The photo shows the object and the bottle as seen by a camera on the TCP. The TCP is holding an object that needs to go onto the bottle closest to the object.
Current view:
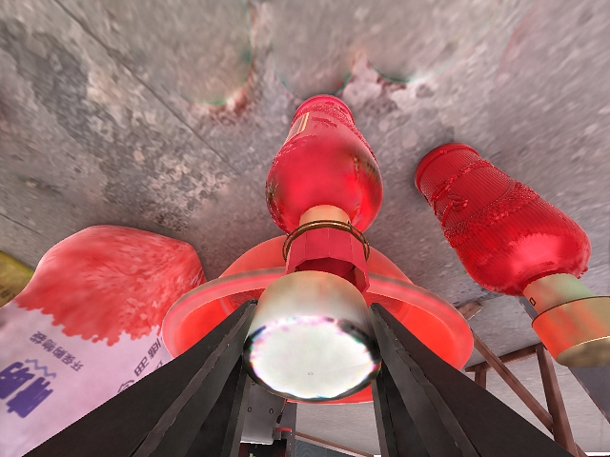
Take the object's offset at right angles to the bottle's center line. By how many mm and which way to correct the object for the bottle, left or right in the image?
6.3 mm right
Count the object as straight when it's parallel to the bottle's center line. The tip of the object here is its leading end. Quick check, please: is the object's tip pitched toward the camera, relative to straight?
No
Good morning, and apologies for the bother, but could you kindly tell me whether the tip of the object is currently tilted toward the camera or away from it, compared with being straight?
Away
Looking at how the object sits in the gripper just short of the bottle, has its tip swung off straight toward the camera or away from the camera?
Its tip has swung 13° away from the camera.
